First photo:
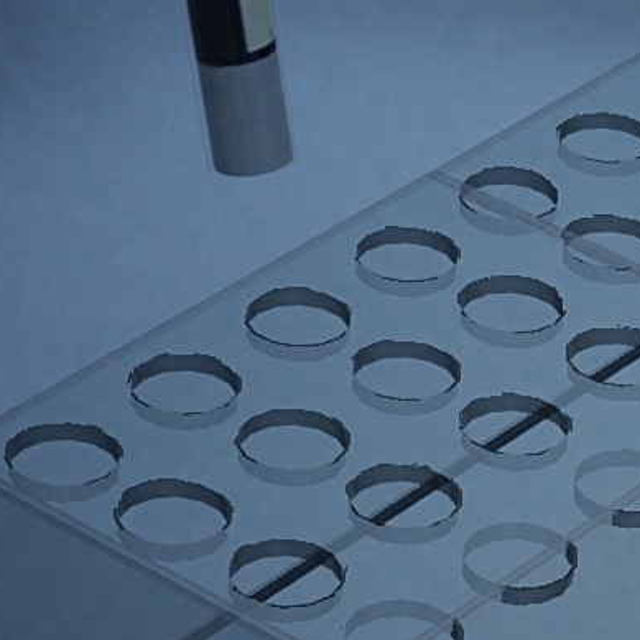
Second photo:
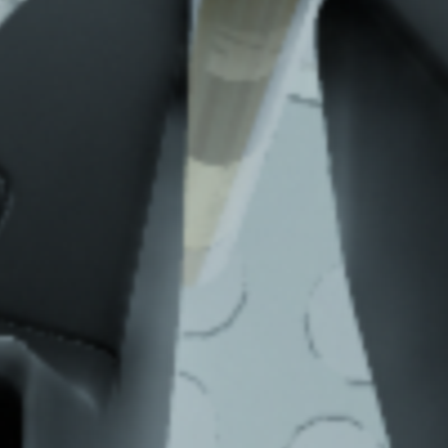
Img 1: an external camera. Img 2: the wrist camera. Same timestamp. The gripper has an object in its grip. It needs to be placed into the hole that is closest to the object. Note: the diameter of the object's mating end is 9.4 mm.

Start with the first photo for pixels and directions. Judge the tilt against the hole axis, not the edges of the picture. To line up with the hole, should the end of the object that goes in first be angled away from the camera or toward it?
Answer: away
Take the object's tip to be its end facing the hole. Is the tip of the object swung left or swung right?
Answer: It's swung right.
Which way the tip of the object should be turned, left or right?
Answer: It should be turned to the left.
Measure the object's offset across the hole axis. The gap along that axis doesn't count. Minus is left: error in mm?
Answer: -4.5 mm
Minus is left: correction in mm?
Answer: 4.5 mm
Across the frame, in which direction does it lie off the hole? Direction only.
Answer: left
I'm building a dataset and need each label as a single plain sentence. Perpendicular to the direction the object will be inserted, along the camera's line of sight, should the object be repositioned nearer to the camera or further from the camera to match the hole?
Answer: It should be repositioned nearer to the camera.
